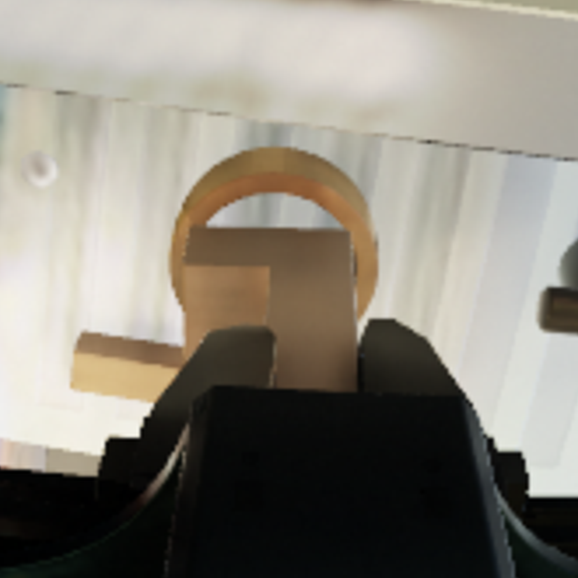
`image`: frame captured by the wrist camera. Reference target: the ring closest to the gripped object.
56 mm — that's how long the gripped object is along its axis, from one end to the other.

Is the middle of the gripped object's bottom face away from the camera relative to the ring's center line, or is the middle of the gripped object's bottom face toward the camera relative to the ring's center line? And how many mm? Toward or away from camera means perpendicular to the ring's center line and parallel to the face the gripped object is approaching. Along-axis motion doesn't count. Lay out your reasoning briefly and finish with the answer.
Leading end at (269, 291), ring at (273, 270)
Gap along the axis ≈ 2.2 mm
Pushed straight on, it lands at (269, 286)
Its miss has a component of 16.3 px away from the camera
Scale that way ≈ 4.73 px/mm
Offset = 16.3 / 4.73 = 3.4 mm
So: 3.4 mm away
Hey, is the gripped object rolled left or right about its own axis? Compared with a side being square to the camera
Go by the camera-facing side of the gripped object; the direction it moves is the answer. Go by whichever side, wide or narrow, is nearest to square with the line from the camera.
Left
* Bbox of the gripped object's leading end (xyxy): [189, 223, 351, 354]
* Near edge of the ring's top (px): (278, 171)
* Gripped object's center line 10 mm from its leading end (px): (267, 320)
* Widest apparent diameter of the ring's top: 211 px
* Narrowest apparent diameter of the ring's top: 189 px
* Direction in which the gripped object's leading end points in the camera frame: [0.04, -0.34, 0.94]
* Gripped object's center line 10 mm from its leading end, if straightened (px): (267, 316)
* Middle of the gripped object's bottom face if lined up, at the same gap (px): (273, 275)
